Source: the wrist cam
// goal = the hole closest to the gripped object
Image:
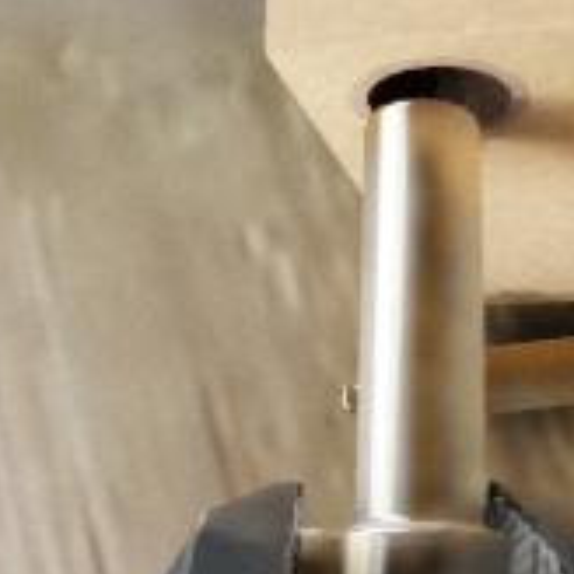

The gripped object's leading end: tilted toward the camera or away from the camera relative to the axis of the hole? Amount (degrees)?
Away, 4 deg
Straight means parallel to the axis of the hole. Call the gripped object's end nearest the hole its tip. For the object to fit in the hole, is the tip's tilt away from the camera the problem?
Yes
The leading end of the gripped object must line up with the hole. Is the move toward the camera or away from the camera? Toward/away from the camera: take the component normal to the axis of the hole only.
Toward
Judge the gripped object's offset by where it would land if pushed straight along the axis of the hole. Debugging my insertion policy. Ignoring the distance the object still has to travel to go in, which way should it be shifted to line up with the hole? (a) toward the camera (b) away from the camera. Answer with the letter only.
a
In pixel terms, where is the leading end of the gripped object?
x=421, y=124
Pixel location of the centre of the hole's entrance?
x=439, y=99
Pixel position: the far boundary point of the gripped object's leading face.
x=422, y=151
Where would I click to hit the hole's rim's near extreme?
x=439, y=65
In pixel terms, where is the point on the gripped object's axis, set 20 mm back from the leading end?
x=421, y=304
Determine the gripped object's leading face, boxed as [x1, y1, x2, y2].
[364, 95, 479, 151]
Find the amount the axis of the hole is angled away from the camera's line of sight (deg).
64 deg
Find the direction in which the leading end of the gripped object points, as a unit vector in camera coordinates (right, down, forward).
[0.04, -0.98, 0.21]
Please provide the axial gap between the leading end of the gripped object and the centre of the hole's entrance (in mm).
2 mm
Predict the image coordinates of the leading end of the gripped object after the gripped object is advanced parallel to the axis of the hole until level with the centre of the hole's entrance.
x=421, y=109
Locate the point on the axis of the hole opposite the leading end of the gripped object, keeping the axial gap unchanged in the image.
x=440, y=114
